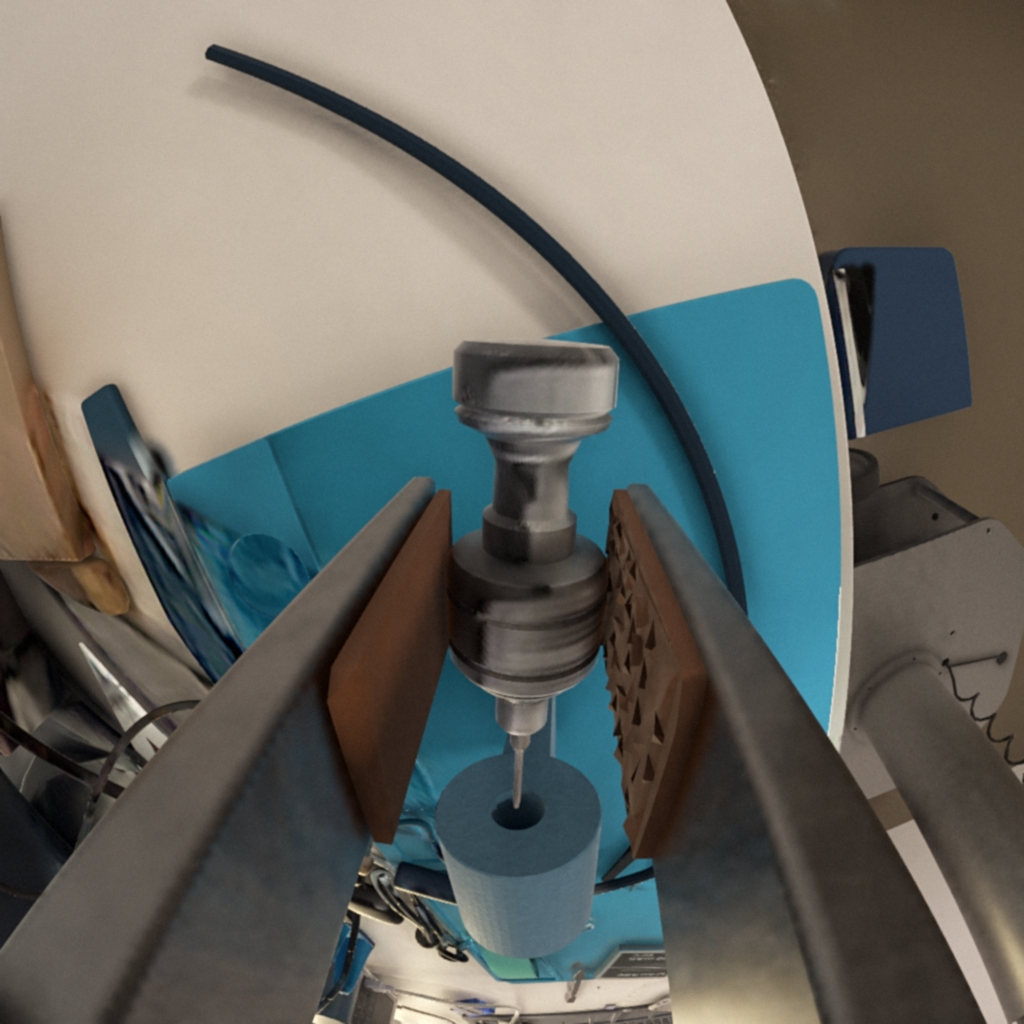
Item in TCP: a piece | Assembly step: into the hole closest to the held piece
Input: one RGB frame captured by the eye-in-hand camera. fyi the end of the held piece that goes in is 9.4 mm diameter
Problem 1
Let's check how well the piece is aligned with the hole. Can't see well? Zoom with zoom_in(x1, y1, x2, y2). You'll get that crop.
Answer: zoom_in(400, 680, 620, 900)
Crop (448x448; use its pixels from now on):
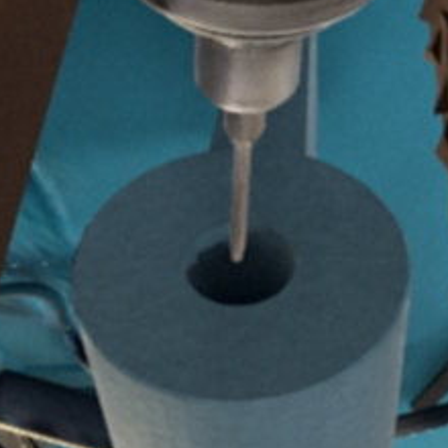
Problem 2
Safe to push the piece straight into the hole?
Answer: No. Tilt the piece's rear end 5° to the left, pivoting on its leading end. Shift the piece 3.4 mm further from the camera. Then slide it straight in.
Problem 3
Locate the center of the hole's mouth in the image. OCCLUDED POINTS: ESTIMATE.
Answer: (240, 263)
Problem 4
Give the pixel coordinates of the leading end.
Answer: (236, 259)
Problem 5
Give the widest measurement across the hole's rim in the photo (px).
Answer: 112
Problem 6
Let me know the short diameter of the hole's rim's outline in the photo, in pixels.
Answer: 83
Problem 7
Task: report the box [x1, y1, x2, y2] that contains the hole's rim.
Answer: [184, 222, 296, 306]
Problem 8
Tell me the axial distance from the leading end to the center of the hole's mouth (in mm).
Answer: 5.1
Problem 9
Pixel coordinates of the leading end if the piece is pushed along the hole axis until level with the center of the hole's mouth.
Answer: (238, 286)
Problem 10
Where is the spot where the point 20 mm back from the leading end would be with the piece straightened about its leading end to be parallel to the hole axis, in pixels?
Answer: (226, 132)
